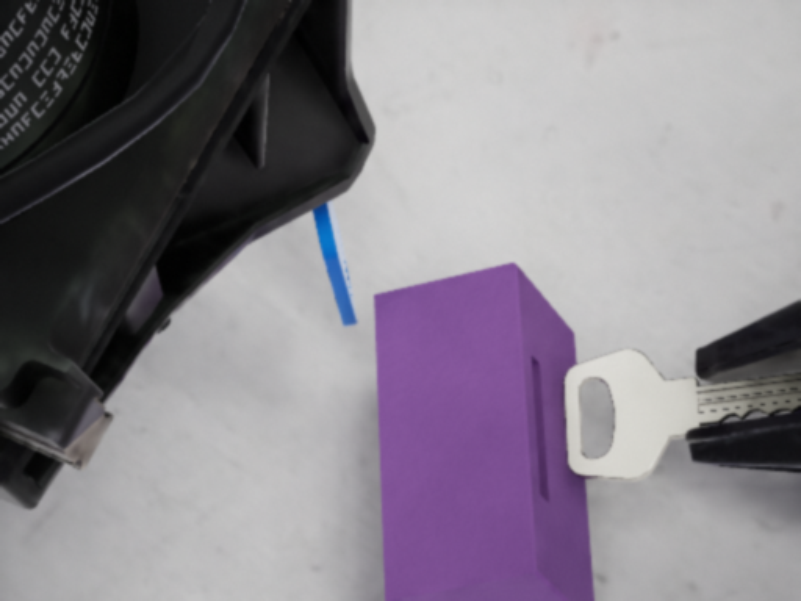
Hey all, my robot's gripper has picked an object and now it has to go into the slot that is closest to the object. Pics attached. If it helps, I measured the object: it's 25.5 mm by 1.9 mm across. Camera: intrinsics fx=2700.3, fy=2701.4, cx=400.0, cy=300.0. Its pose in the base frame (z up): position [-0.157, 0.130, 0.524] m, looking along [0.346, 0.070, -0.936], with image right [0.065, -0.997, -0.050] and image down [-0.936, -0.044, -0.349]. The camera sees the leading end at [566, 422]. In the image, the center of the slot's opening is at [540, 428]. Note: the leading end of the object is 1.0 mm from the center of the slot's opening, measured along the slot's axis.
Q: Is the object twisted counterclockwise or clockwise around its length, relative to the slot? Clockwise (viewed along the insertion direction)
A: counterclockwise
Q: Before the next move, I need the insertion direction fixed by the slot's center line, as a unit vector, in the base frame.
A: [-0.14, 0.93, -0.34]
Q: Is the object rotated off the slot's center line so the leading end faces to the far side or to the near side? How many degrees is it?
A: near side, 1.4 degrees
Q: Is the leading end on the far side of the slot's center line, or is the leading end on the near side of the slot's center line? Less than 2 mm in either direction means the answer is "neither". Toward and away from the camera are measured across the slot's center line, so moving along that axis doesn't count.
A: far side
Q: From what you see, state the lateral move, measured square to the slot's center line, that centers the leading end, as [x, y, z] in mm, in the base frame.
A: [-5.1, 3.7, 12.3]
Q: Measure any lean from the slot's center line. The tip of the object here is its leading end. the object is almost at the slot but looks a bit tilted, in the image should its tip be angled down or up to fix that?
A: its tip should be angled down.
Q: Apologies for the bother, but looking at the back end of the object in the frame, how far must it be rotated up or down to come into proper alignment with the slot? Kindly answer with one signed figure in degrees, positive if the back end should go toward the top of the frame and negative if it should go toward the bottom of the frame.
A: +4.5°
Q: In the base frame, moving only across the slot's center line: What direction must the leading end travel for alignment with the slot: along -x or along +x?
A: -x
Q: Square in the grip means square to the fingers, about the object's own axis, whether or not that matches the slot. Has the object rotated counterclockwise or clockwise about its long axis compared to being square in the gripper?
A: clockwise
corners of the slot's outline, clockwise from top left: [531, 354], [539, 363], [549, 504], [540, 495]
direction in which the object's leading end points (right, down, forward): [-0.94, 0.13, 0.31]
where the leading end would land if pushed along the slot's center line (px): [561, 423]
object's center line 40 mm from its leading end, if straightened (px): [773, 379]
